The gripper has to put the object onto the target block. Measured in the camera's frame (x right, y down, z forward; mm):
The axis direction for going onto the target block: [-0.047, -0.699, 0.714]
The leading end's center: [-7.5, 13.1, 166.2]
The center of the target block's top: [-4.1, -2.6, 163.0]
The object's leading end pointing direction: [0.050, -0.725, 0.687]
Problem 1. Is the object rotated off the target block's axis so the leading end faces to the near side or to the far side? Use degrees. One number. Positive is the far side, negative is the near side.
-2

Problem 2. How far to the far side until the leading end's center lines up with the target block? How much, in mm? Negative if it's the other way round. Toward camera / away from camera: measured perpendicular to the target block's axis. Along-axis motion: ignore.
-13.5

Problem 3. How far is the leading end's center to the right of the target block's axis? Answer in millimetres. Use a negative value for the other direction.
-3.7

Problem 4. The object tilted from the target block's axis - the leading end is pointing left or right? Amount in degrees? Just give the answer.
Right, 6°
